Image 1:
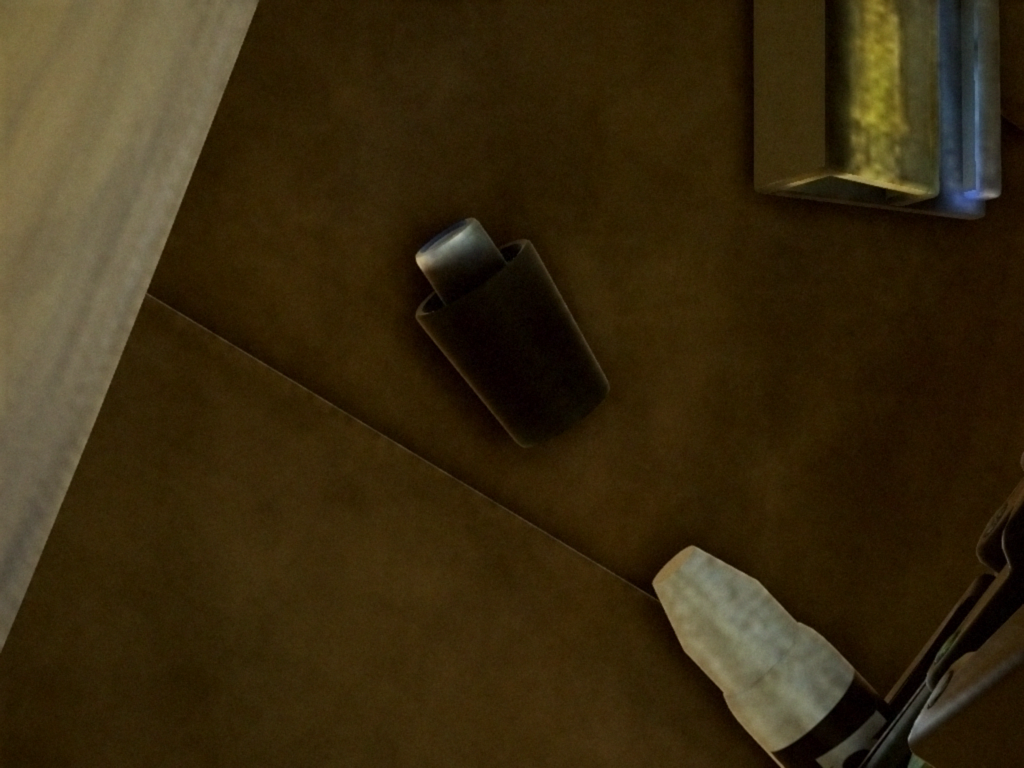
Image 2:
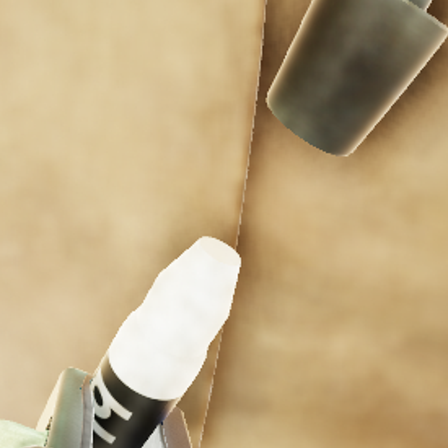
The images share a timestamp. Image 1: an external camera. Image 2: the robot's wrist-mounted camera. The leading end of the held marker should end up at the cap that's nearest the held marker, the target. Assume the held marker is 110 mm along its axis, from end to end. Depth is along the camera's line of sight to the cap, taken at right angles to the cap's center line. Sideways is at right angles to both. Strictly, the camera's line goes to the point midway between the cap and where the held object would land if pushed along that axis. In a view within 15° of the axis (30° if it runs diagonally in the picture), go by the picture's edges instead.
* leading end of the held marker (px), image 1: (673, 565)
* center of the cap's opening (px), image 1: (563, 414)
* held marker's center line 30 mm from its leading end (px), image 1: (815, 715)
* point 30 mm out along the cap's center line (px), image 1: (678, 584)
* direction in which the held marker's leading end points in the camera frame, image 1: [-0.68, -0.72, -0.12]
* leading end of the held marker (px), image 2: (220, 251)
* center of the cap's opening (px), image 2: (309, 123)
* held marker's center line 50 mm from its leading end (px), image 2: (107, 430)
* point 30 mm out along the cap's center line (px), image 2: (215, 260)
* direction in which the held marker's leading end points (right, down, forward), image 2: [0.40, -0.81, -0.42]
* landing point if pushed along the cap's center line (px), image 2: (306, 125)
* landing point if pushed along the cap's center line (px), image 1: (570, 413)

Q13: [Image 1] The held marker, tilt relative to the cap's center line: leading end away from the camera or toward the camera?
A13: away

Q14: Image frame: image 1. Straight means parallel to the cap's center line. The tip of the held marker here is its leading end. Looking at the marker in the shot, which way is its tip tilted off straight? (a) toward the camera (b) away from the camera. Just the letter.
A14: b

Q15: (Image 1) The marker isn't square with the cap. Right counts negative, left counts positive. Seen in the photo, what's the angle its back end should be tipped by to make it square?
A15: 9°

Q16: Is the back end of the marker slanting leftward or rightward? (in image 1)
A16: It slants rightward.

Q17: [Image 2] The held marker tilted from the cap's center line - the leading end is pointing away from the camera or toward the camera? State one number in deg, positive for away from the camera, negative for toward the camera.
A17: 10

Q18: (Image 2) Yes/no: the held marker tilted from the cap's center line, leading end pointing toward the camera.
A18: no
